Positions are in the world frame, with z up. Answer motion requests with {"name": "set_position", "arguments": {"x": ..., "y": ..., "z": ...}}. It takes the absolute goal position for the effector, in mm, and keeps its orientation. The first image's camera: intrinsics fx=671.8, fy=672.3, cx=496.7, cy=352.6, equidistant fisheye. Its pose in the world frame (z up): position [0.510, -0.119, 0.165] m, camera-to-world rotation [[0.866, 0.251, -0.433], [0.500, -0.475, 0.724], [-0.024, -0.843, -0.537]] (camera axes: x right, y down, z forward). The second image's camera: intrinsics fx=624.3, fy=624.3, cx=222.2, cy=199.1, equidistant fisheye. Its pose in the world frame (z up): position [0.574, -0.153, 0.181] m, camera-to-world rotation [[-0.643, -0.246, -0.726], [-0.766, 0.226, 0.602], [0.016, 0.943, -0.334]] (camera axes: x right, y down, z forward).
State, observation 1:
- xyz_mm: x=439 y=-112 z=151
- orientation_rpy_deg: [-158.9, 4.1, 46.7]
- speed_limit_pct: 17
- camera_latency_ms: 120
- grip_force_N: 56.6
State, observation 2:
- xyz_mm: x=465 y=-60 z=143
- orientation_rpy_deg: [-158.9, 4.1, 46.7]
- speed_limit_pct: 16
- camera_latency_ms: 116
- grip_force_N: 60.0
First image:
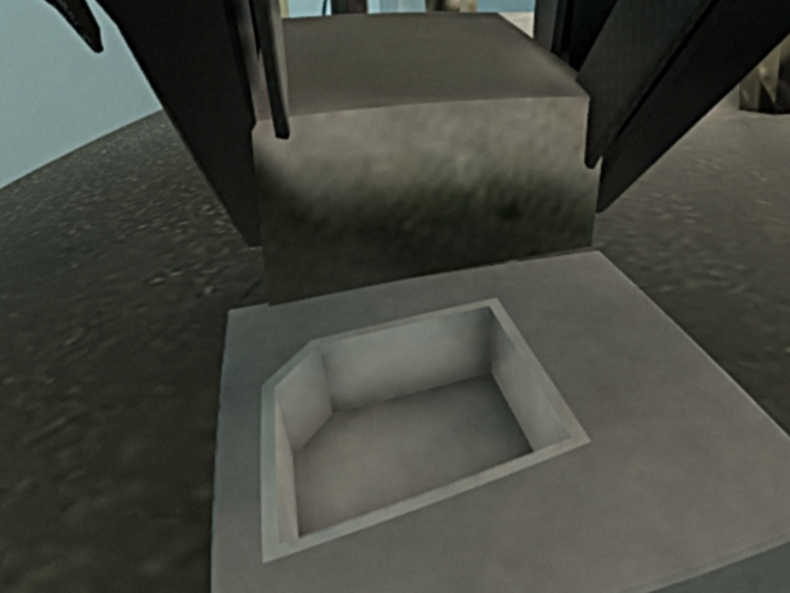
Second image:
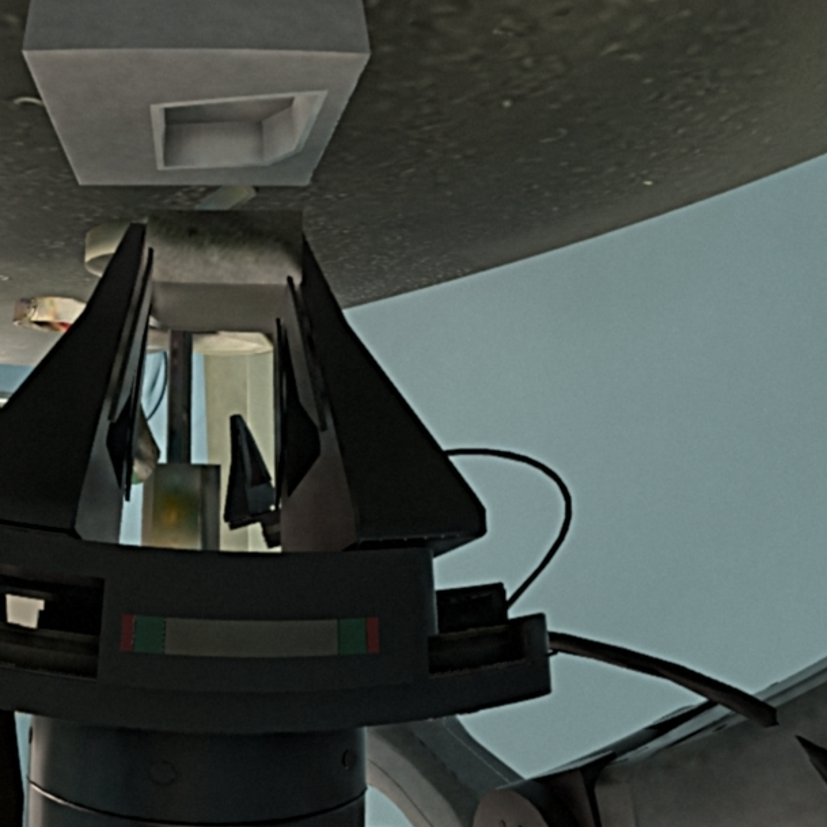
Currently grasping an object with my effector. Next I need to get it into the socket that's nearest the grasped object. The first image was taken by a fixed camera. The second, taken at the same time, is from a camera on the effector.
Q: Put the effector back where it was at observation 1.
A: {"name": "set_position", "arguments": {"x": 439, "y": -112, "z": 151}}
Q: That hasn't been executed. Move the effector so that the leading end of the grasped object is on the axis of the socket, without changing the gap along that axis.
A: {"name": "set_position", "arguments": {"x": 463, "y": -62, "z": 143}}
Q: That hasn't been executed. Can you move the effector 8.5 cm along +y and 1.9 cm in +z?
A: {"name": "set_position", "arguments": {"x": 465, "y": 25, "z": 162}}
